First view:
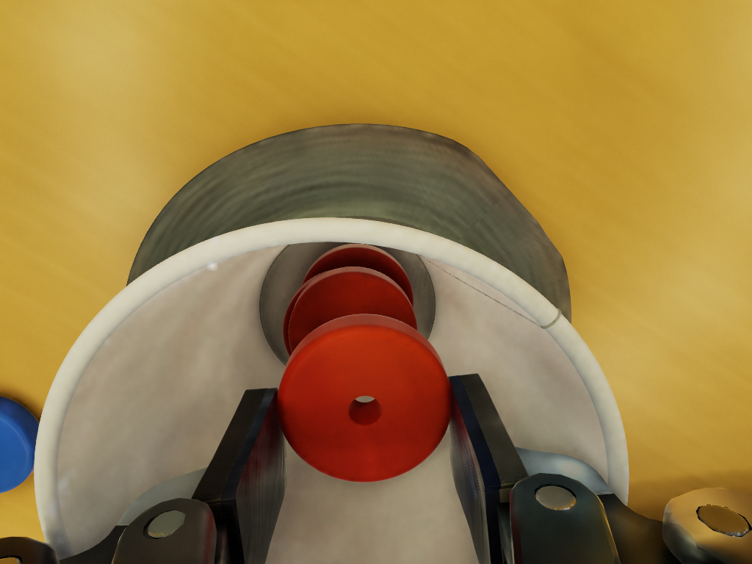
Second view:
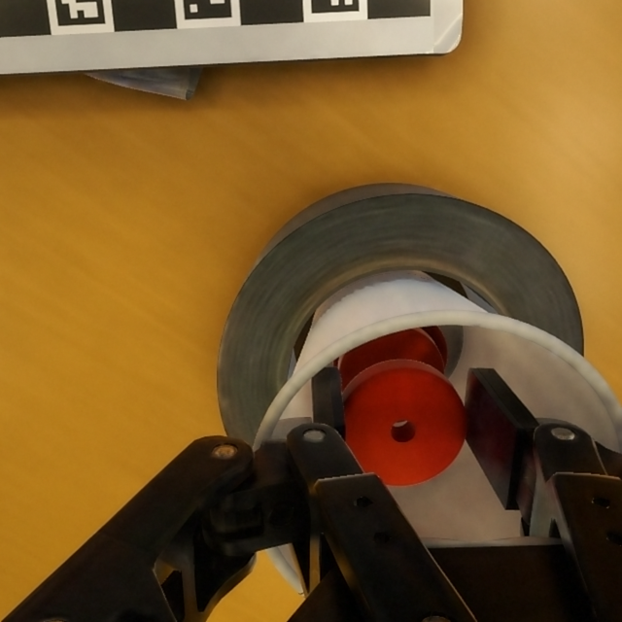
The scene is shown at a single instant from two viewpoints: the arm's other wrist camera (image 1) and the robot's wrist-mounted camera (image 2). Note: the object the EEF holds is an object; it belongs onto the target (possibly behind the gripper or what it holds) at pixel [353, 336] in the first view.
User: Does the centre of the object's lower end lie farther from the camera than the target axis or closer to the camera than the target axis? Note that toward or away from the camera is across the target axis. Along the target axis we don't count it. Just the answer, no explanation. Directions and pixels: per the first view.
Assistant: Farther
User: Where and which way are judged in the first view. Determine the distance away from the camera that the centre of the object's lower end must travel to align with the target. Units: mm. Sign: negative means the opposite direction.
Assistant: -1.1
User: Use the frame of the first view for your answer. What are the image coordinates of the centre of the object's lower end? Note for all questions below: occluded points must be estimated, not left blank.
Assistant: (364, 388)
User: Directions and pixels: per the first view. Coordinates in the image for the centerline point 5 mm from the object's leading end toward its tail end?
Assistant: (364, 399)
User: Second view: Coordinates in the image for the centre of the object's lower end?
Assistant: (397, 415)
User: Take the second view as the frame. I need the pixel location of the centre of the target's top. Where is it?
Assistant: (392, 377)
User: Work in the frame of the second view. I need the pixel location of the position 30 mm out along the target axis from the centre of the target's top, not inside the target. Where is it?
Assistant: (406, 419)
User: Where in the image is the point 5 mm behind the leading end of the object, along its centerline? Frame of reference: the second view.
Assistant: (400, 423)
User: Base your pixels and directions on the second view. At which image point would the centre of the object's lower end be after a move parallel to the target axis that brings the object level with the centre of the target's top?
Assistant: (384, 374)
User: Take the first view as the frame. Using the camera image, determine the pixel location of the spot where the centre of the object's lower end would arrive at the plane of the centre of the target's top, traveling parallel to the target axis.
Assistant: (363, 340)
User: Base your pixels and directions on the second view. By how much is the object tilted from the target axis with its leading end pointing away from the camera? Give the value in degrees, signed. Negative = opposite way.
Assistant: 1.0
